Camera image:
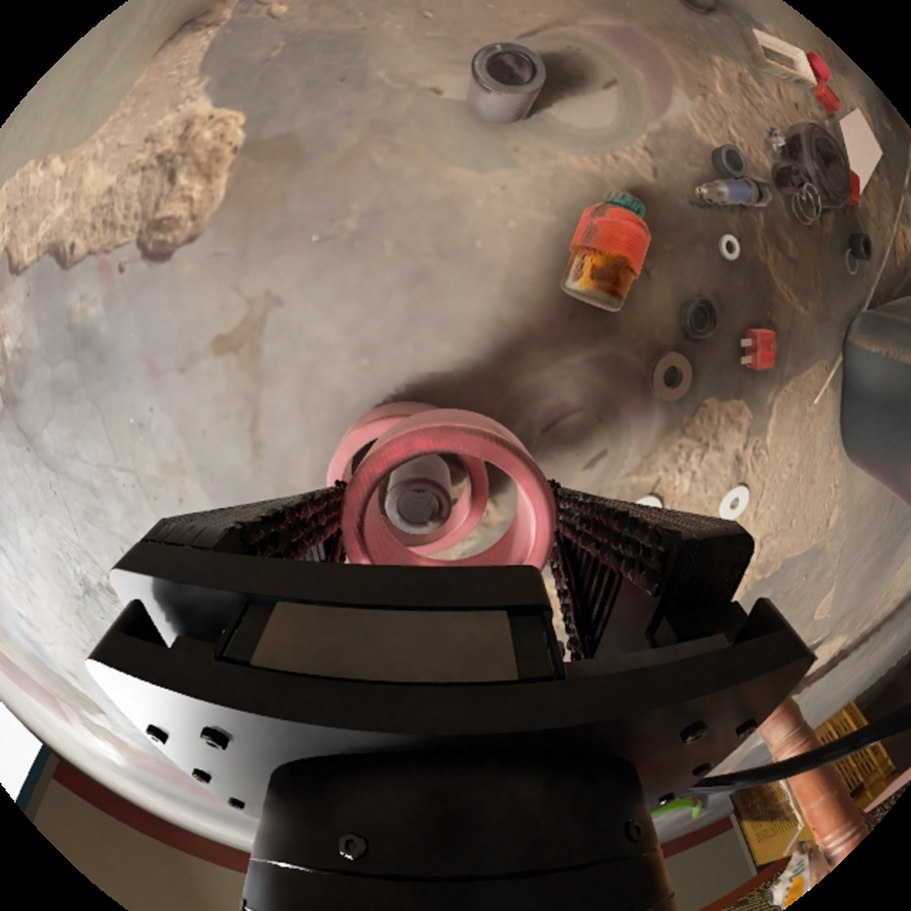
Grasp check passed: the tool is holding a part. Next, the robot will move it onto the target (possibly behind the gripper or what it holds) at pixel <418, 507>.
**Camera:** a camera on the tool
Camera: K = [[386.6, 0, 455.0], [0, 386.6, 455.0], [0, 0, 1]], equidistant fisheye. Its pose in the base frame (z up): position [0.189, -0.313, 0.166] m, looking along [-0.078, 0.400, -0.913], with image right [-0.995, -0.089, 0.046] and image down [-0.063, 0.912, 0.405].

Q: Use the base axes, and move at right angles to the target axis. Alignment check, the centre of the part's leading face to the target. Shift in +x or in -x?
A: +x

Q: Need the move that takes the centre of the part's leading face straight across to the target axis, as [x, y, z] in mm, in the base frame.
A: [11.2, 10.4, 0.0]

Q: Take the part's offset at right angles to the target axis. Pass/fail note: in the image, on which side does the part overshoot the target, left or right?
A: Right

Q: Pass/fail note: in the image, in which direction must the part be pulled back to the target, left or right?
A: Left

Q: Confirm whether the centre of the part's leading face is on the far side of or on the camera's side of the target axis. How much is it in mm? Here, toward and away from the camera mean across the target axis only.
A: 10 mm to the camera's side

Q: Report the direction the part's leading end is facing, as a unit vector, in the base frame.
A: [-0.03, 0.12, -0.99]

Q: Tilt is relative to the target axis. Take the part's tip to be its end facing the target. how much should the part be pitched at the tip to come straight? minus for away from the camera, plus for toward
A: +7°

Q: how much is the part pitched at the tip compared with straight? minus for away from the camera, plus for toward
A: -7°
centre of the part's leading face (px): [448, 499]
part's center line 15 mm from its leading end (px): [448, 516]
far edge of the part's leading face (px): [445, 575]
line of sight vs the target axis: 32 degrees
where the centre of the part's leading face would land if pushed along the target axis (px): [447, 487]
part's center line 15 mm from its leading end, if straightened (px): [449, 521]
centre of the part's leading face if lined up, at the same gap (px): [417, 520]
